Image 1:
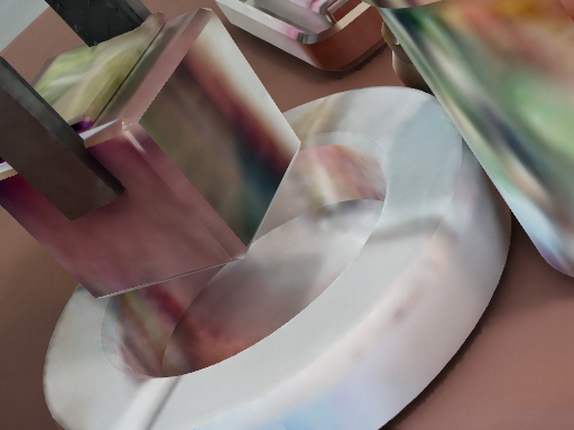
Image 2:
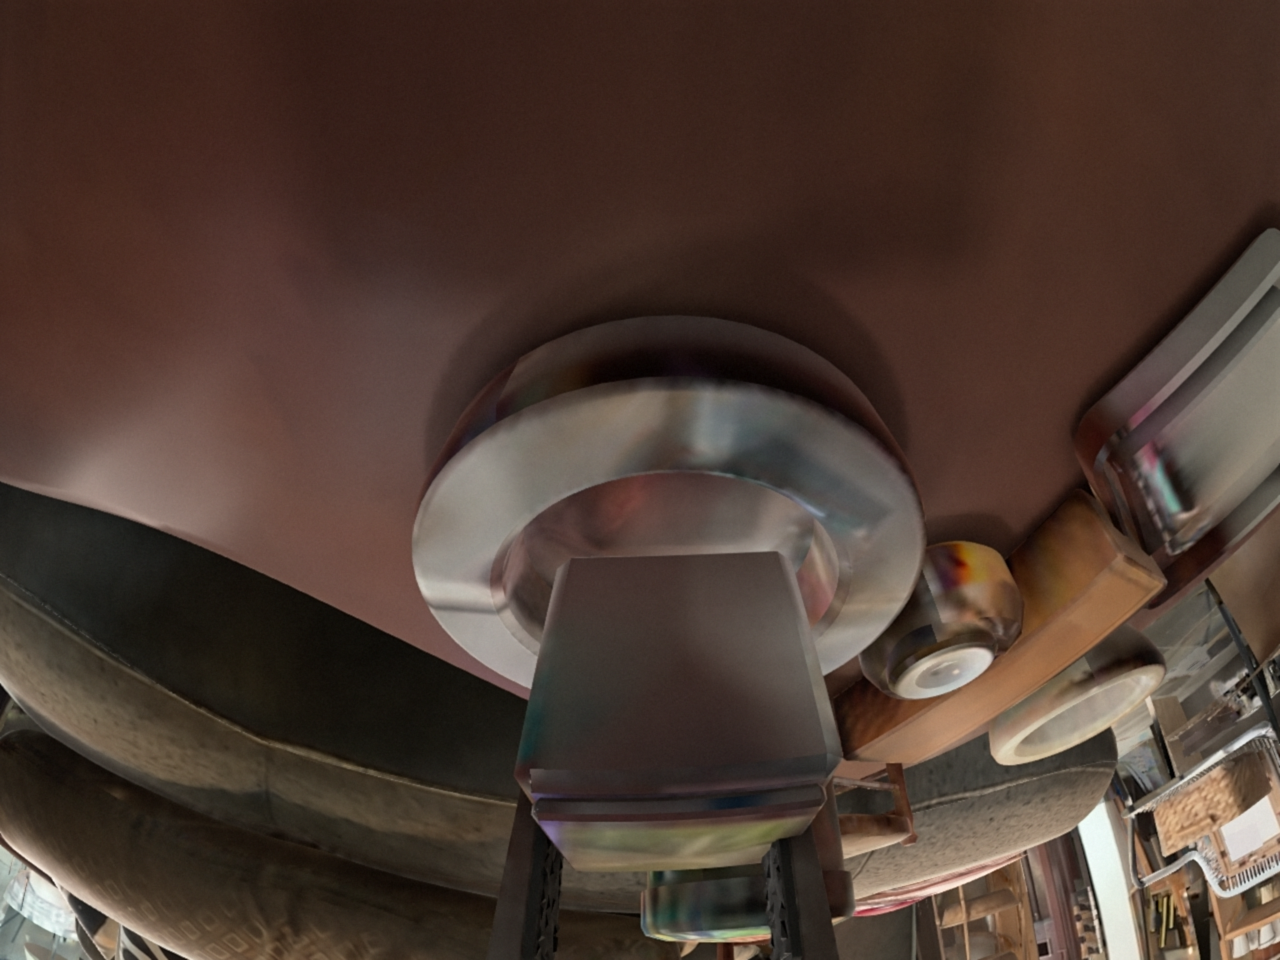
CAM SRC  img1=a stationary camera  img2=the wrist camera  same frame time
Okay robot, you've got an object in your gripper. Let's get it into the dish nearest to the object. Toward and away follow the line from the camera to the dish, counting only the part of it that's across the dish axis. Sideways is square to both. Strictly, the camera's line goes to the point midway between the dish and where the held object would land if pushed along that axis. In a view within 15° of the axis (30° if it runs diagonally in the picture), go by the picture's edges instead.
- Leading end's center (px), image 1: [202, 229]
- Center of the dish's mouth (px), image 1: [242, 249]
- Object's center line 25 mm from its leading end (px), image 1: [155, 171]
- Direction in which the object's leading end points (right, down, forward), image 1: [0.55, 0.72, 0.42]
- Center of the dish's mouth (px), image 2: [671, 608]
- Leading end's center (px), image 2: [671, 625]
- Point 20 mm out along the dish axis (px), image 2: [673, 666]
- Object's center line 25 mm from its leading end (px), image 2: [676, 706]
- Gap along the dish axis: 11.6 mm
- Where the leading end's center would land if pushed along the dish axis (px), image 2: [670, 592]
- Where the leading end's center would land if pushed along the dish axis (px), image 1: [222, 254]

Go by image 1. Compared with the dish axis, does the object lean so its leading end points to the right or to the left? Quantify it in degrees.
0°

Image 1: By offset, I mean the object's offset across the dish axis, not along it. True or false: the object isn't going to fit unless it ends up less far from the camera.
True

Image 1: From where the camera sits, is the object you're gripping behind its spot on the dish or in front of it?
Behind

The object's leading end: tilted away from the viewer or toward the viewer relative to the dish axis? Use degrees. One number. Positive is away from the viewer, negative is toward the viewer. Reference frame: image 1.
-2

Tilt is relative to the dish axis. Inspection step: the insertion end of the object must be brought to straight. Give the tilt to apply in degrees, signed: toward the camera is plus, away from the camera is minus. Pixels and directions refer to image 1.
-2°

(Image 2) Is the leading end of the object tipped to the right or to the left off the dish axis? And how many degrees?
1° left

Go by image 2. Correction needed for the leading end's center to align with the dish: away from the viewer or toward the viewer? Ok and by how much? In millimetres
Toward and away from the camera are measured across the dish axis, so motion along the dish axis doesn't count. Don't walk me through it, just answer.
8.1 mm away

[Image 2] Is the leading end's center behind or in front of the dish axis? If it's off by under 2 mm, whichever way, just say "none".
In front
